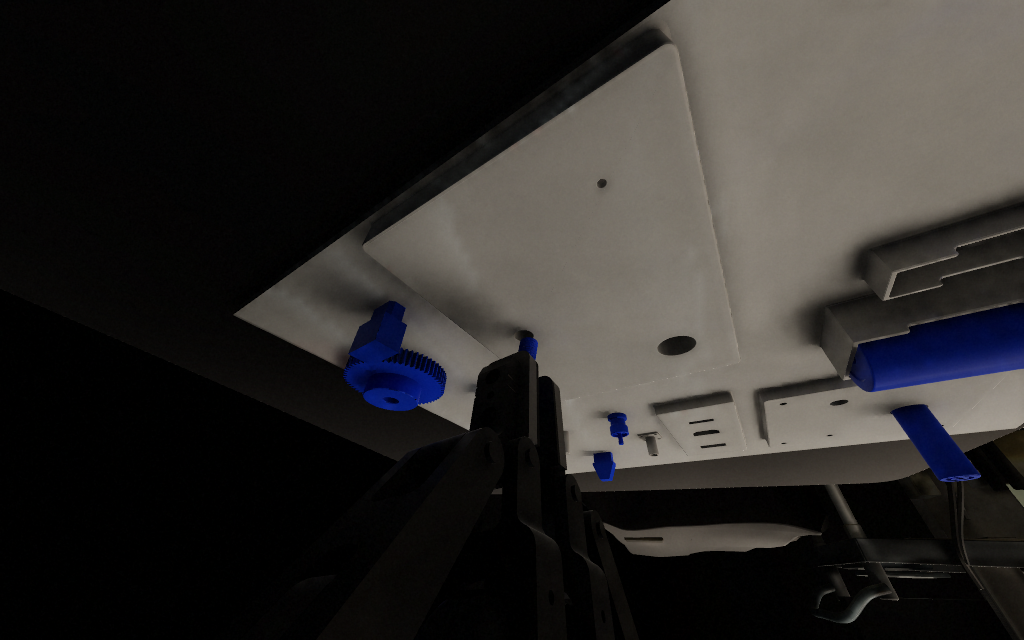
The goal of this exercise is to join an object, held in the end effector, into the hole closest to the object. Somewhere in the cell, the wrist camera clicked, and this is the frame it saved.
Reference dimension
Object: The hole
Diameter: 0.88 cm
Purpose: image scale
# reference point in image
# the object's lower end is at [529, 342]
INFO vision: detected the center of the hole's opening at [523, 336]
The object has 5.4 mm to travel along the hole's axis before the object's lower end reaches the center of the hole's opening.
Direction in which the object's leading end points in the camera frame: [0.18, -0.73, 0.66]
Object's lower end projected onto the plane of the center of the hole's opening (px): [529, 333]
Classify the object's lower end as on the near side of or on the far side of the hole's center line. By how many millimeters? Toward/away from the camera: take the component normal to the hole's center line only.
Near side, 2.5 mm
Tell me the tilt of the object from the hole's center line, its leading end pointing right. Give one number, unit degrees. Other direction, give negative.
+8
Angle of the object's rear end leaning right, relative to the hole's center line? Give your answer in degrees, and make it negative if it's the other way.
-8
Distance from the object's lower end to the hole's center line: 3.5 mm
